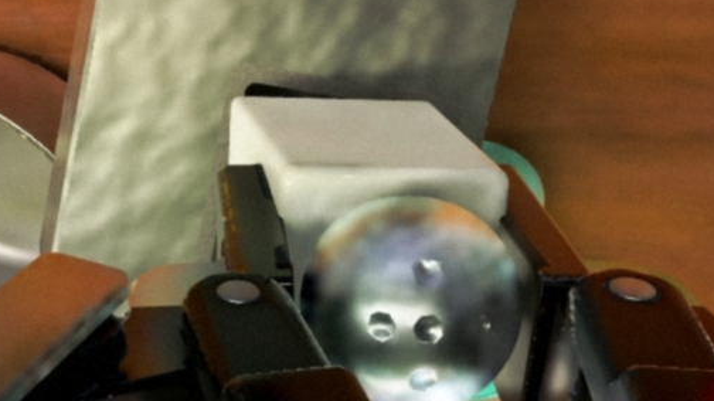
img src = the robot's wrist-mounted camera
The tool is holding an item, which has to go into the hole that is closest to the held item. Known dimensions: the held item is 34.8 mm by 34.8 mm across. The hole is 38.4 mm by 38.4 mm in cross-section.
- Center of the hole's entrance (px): (325, 198)
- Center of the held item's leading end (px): (326, 197)
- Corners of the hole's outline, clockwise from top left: (247, 81), (444, 116), (399, 309), (206, 280)
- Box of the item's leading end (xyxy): [223, 95, 432, 296]
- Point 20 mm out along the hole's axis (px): (354, 224)
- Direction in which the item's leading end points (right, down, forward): [-0.01, -0.17, 0.98]
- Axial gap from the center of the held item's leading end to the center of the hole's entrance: 15.6 mm
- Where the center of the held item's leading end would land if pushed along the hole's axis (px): (305, 178)
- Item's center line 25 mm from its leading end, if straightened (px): (366, 234)
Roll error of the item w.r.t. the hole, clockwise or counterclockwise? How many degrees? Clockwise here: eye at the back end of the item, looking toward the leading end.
9° counterclockwise
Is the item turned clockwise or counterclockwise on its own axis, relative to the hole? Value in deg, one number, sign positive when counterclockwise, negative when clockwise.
9
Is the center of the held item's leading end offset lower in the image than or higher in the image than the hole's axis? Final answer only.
Higher
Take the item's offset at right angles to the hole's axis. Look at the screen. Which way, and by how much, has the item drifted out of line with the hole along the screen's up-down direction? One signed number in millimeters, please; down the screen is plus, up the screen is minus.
-3.9 mm
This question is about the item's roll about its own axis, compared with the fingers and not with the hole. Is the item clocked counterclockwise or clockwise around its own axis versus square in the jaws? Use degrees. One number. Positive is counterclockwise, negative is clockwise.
-2
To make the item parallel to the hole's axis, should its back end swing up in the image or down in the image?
Down
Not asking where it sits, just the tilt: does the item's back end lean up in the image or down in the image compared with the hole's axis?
Up
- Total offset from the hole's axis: 5.5 mm
